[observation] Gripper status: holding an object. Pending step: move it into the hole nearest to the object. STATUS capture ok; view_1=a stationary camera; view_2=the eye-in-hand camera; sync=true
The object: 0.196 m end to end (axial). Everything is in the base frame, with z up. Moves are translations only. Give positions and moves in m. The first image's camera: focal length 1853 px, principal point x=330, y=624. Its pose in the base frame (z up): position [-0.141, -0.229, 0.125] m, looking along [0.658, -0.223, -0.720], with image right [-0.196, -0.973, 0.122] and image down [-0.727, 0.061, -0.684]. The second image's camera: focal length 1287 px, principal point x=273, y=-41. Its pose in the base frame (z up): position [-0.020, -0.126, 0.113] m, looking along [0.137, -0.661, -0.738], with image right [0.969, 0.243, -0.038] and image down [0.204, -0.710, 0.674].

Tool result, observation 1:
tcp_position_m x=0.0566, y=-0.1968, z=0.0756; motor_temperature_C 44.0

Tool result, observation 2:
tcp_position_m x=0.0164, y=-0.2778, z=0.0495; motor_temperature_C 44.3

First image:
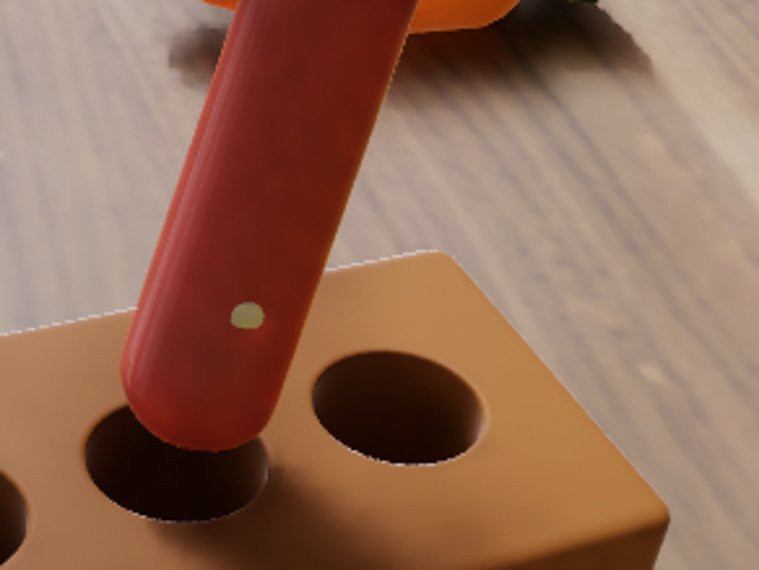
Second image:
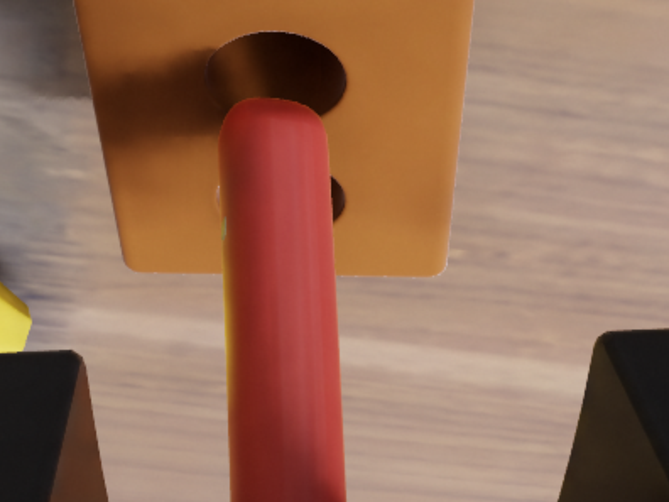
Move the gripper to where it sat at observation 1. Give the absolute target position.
x=0.0566, y=-0.1968, z=0.0756

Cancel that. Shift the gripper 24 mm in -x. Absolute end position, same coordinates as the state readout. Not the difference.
x=-0.0076, y=-0.2778, z=0.0495
